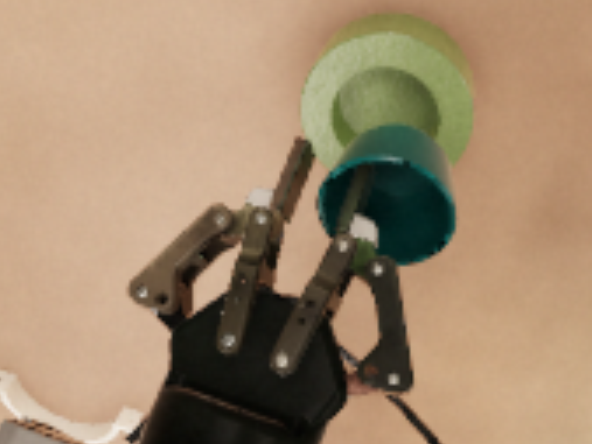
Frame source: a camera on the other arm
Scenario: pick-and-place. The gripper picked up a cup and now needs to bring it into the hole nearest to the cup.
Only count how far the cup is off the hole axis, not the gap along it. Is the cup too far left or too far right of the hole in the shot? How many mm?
Right, 12 mm
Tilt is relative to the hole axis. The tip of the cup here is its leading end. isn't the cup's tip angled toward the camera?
yes
